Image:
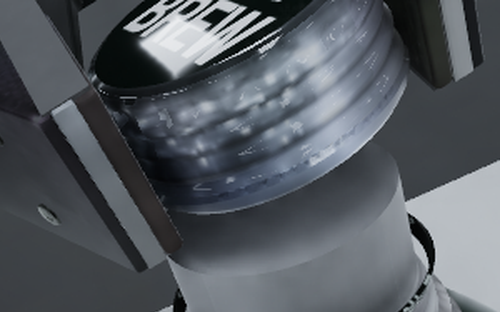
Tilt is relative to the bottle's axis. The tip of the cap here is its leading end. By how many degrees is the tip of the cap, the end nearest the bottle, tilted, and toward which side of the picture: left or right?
8° to the right

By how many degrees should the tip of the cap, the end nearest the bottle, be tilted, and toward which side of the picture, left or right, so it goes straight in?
8° to the left

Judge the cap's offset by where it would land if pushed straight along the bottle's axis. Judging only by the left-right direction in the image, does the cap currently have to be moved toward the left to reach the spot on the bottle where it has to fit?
Yes

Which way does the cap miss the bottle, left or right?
right

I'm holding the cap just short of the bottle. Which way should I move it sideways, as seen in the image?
Left.

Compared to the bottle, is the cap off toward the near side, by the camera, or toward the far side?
Toward the far side, 3 mm.

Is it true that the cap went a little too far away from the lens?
Yes

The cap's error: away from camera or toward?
Away from the camera.
